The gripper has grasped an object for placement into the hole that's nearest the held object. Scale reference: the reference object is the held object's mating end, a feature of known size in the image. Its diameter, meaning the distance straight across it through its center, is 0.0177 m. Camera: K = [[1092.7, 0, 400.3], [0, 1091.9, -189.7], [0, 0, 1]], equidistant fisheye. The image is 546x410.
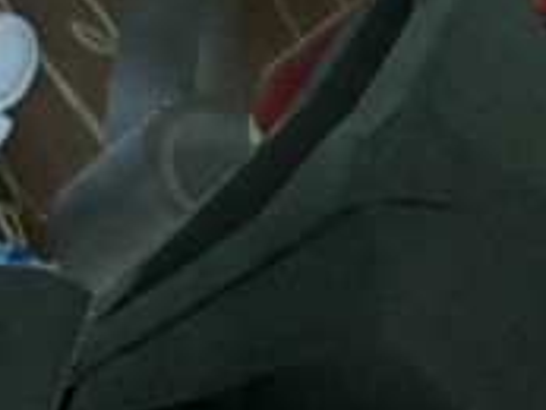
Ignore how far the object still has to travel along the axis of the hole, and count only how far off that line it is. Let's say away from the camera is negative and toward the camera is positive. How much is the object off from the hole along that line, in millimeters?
+3.7 mm

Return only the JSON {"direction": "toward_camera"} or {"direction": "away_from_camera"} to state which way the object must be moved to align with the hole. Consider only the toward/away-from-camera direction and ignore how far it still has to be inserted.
{"direction": "away_from_camera"}

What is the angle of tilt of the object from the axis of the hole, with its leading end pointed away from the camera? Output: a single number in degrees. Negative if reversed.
3
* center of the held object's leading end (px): x=269, y=130
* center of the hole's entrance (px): x=217, y=168
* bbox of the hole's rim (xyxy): [172, 121, 261, 216]
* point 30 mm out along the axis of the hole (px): x=309, y=103
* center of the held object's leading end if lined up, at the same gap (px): x=283, y=122
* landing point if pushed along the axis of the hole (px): x=204, y=176
